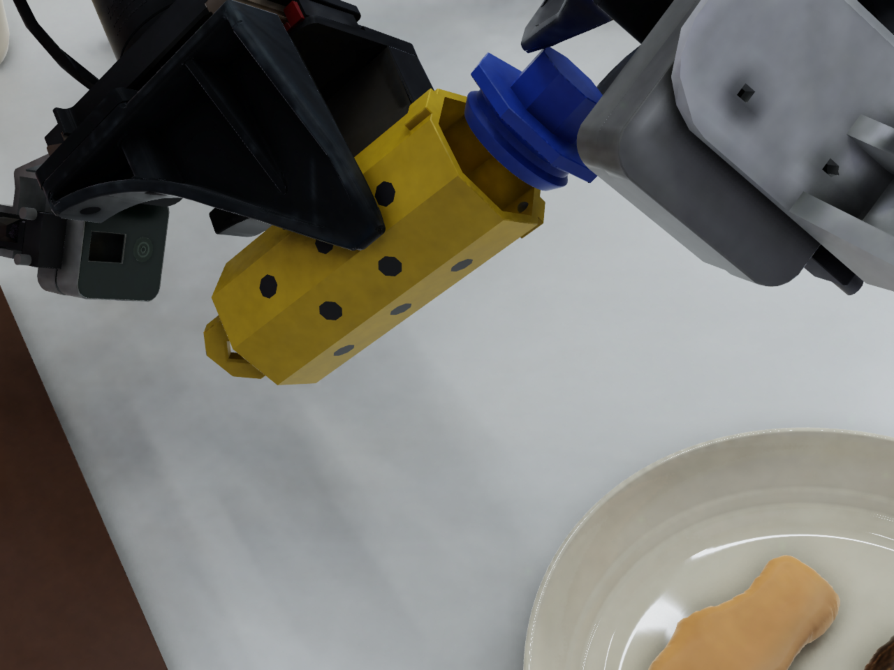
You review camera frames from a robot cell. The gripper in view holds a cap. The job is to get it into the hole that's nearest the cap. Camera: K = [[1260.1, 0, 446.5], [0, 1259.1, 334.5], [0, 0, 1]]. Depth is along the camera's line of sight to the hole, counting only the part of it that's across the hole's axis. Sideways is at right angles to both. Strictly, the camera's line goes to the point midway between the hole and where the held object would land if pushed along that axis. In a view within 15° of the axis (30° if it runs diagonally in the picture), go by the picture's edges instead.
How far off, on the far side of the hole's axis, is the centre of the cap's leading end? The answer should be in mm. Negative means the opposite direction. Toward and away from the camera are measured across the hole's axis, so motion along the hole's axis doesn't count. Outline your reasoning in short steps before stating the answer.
Leading end at (508, 149), hole at (488, 156)
Gap along the axis ≈ 6.1 mm
Pushed straight in, it lands at (493, 160)
Its miss has a component of 1.0 px away from the camera
Scale that way ≈ 1.32 px/mm
Offset = 1.0 / 1.32 = 0.8 mm
Answer: 0.8
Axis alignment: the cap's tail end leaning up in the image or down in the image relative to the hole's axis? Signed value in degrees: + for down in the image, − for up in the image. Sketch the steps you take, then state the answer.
Leading end at (508, 149)
20 mm back along its center line: (554, 99)
If it were straight, that would be at (560, 109)
The difference has a component of 11.3 px up in the image
At about 3.5 px/mm, that's 11.3 / 3.5 = 3.2 mm
Its tail end leans asin(3.2 / 20) = 9° that way, so its leading end points down in the image
Answer: -9
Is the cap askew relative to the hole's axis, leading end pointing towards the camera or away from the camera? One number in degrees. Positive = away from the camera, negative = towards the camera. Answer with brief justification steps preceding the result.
Leading end at (508, 149)
20 mm back along its center line: (554, 99)
If it were straight, that would be at (560, 109)
The difference has a component of 2.7 px away from the camera
At about 1.16 px/mm, that's 2.7 / 1.16 = 2.3 mm
Its tail end leans asin(2.3 / 20) = 7° that way, so its leading end points towards the camera
Answer: -7
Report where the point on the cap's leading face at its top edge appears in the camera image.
(464, 106)
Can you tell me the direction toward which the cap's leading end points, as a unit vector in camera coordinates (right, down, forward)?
[-0.65, 0.66, 0.39]
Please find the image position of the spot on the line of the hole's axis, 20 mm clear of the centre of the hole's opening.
(539, 117)
